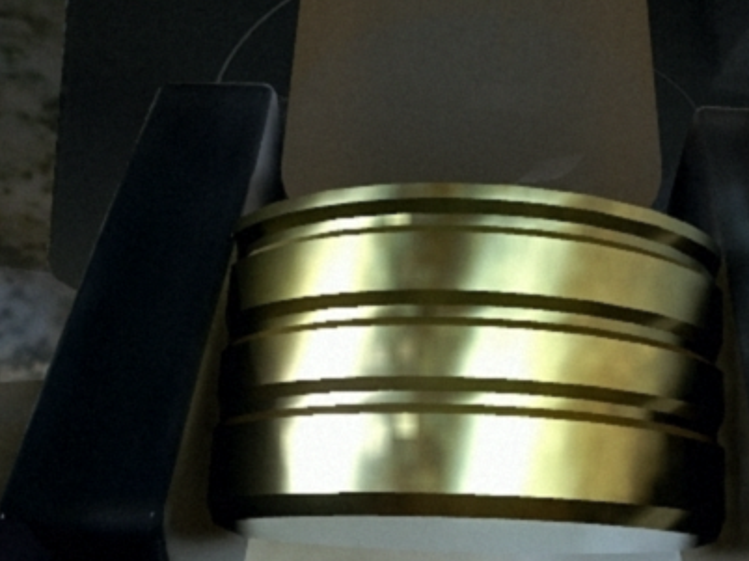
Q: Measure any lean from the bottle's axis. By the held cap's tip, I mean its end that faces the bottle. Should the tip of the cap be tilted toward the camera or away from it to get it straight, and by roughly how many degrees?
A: Away from the camera, 14°
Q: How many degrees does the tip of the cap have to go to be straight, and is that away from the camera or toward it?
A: 14°, away from the camera
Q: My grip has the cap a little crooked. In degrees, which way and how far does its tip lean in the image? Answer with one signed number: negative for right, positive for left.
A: -2°
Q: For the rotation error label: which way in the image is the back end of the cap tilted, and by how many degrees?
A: Left, 2°
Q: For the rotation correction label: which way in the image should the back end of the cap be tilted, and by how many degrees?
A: Right, 2°
